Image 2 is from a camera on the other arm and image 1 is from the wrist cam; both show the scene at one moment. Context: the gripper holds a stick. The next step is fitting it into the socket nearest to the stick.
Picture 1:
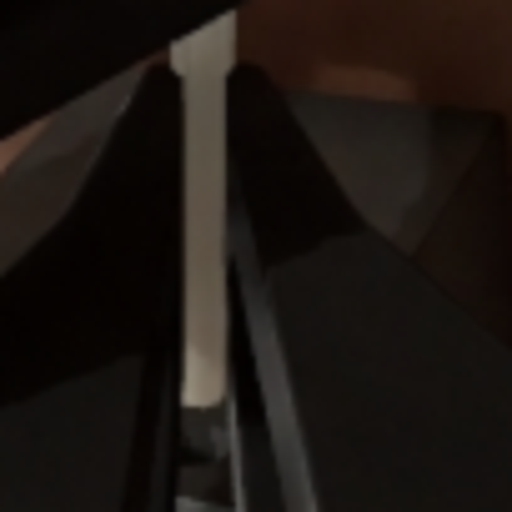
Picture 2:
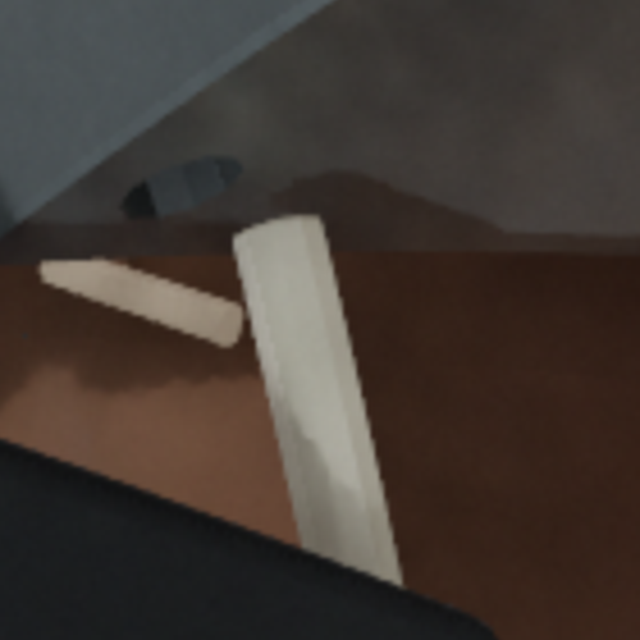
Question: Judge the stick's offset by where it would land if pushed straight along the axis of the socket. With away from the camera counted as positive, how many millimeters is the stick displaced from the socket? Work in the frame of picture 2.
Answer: 2.2 mm

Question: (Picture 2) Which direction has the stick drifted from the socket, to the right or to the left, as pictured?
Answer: It has drifted to the right.

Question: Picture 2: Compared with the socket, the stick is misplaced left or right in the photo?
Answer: Right

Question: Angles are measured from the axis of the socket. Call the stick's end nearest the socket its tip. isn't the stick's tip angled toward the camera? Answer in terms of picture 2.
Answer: yes

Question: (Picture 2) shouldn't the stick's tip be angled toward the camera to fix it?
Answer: no

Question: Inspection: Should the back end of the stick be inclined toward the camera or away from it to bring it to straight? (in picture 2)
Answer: The back end should be inclined 6° toward the camera.

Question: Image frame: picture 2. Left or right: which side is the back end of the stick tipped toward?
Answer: Left
